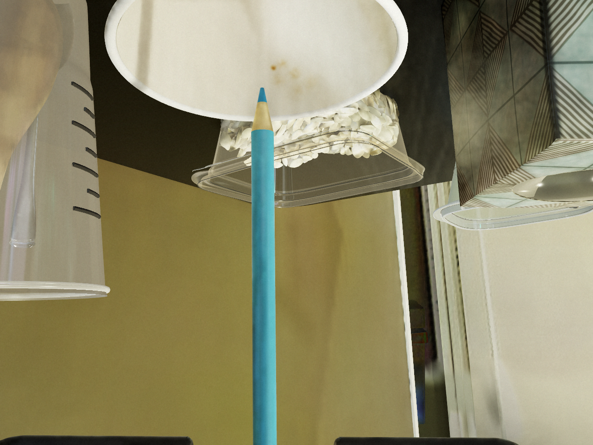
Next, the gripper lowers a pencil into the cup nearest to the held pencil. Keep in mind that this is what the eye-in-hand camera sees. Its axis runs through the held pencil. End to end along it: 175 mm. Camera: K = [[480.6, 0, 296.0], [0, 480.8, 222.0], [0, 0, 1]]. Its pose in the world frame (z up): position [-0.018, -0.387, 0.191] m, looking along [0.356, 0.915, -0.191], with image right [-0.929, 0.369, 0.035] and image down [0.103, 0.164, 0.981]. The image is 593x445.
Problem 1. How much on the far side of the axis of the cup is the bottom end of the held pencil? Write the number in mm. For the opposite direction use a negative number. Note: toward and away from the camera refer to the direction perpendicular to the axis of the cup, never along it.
6
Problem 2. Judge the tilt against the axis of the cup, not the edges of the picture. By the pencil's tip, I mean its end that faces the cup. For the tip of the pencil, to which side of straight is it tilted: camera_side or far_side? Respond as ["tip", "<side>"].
["tip", "camera_side"]
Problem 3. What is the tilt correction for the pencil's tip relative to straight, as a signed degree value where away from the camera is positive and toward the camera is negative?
+6°
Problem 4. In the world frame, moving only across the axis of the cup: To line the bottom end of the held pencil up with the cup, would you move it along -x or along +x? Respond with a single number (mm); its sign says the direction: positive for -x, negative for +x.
2
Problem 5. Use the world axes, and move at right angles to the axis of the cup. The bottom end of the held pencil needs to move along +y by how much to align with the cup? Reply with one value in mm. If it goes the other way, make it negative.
-5
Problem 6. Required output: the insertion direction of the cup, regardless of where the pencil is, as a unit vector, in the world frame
[0.00, 0.00, -1.00]
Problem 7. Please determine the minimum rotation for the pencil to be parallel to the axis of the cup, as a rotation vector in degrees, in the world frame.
[5, -3, 0]
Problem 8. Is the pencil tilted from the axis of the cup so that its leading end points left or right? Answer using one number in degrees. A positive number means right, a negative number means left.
1
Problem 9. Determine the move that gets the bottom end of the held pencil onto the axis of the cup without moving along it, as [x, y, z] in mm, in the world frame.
[-1.9, -5.3, 0.0]
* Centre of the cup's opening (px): (259, 64)
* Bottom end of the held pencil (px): (262, 87)
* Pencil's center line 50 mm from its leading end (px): (263, 245)
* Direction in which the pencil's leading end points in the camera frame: [-0.01, -1.00, 0.09]
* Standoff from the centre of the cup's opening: 5 mm
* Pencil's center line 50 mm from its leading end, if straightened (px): (265, 243)
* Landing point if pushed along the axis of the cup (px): (261, 73)
